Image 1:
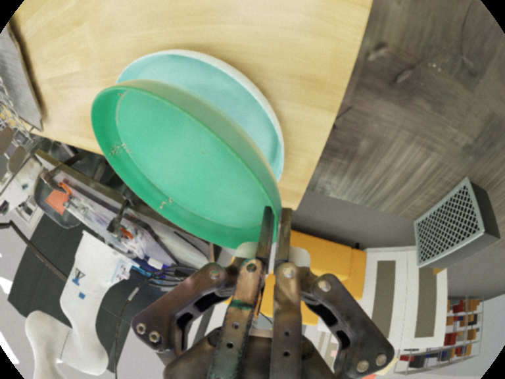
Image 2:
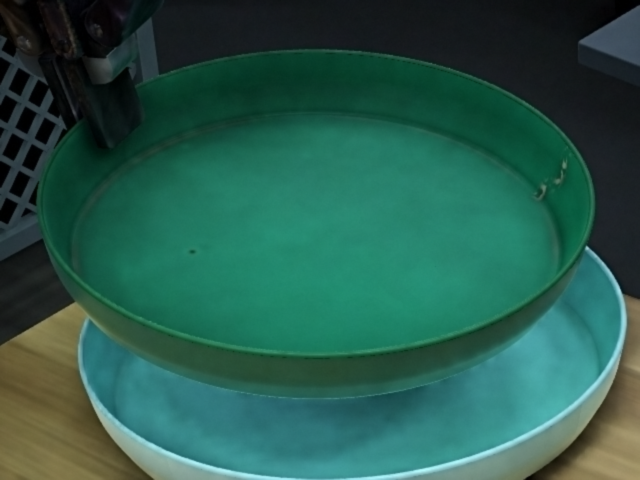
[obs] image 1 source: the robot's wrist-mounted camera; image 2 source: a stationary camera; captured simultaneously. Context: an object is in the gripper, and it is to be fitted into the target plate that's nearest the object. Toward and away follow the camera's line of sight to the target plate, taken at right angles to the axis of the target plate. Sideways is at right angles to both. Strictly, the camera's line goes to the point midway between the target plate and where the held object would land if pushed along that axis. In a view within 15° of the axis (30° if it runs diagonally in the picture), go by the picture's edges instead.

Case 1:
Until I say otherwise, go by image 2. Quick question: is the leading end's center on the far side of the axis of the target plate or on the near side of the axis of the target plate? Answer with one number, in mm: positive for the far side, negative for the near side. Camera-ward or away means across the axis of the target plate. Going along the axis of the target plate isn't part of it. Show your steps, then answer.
Image 2: leading end at (315, 244), target plate at (350, 318)
Image 1: leading end at (185, 169), target plate at (185, 147)
Let g be the gap along the axis, d the offset away from image 2's camera, and s the offset to the right in image 2
s ≈ -9.3 mm
In image 2 it looks 25.6 mm out along the axis: 0.85 g + 0.52 d = 25.6
In image 1 it looks 11.1 mm across the axis (right is positive): 0.98 d - 0.18 s = 11.1
Solving: g = 24.2 mm, d = 9.6 mm
Final answer: +9.6

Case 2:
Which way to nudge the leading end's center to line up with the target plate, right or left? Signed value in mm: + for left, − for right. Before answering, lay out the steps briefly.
Leading end at (315, 244), target plate at (350, 318)
Gap along the axis ≈ 24.2 mm
Pushed straight in, it lands at (321, 306)
Its miss has a component of 27.6 px left
Scale that way ≈ 2.96 px/mm
Offset = 27.6 / 2.96 = 9.3 mm
Final answer: -9.3

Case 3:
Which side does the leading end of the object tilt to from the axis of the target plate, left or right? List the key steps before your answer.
Leading end at (315, 244)
20 mm back along its center line: (316, 194)
If it were straight, that would be at (310, 192)
The difference has a component of 5.0 px right
At about 3.04 px/mm, that's 5.0 / 3.04 = 1.6 mm
Its back end leans asin(1.6 / 20) = 5° that way, so its leading end points left
Final answer: left

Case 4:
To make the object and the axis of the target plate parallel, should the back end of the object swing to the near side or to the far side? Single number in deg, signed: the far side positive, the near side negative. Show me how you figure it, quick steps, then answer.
If it were straight, the object would be seen about 61° from end-on
It's seen about 56° from end-on
Its back end leans 61 - 56 = 5° to the near side, so its leading end points to the far side
Final answer: +5
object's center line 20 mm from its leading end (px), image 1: (171, 187)
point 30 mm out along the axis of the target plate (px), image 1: (169, 171)
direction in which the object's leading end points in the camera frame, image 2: [-0.01, 0.83, 0.56]
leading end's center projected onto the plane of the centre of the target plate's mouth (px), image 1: (197, 150)
